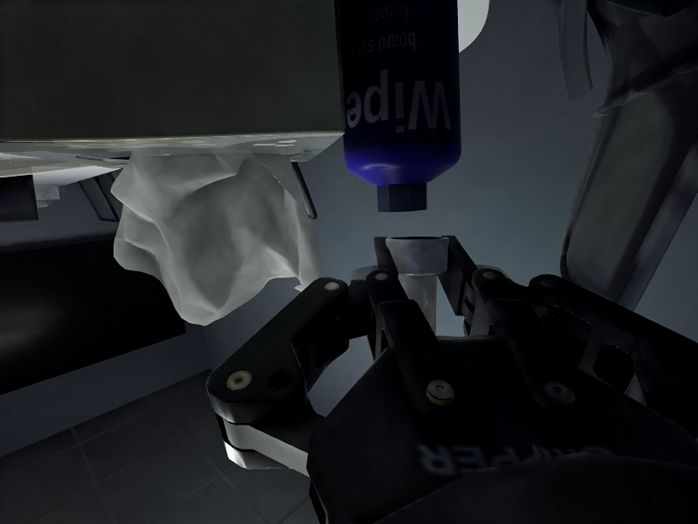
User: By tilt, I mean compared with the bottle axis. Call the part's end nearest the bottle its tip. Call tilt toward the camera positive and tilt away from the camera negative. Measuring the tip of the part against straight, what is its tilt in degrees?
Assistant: -5°
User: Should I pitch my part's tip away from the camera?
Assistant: No.
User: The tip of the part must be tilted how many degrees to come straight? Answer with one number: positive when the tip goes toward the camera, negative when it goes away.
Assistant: +5°
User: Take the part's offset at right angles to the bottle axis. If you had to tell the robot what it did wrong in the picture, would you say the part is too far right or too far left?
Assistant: I'd say it's too far right.
